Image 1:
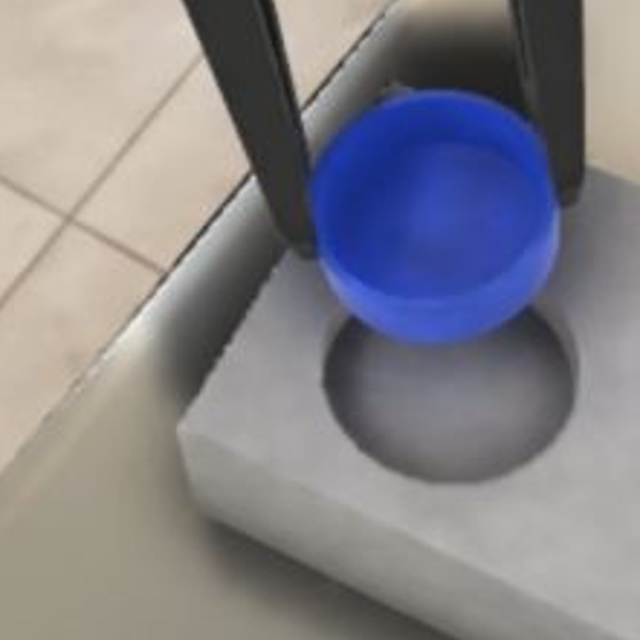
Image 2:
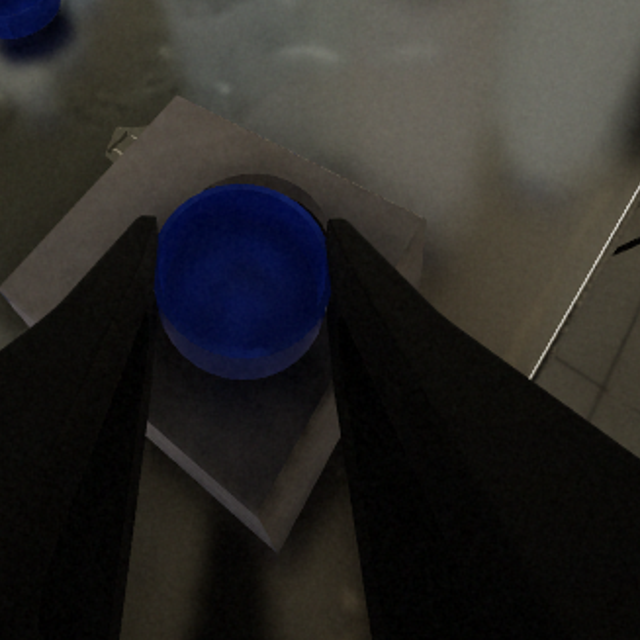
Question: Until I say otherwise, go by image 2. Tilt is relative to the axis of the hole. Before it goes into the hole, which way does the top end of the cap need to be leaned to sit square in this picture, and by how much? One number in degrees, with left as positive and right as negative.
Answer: 8.4°
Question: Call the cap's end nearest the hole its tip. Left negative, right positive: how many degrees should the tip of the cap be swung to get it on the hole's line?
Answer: 8.4°
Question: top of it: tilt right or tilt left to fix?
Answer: left
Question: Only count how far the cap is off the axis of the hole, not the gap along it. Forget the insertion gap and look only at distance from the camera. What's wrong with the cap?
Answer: Too close to the camera.
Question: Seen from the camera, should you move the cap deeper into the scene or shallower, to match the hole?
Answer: Deeper
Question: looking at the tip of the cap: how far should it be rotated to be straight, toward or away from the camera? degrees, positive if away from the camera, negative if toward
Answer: -2.5°
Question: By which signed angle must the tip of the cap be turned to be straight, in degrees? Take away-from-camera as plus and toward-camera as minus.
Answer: -2.5°
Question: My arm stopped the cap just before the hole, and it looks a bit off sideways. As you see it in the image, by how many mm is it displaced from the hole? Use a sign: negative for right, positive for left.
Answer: +3.9 mm
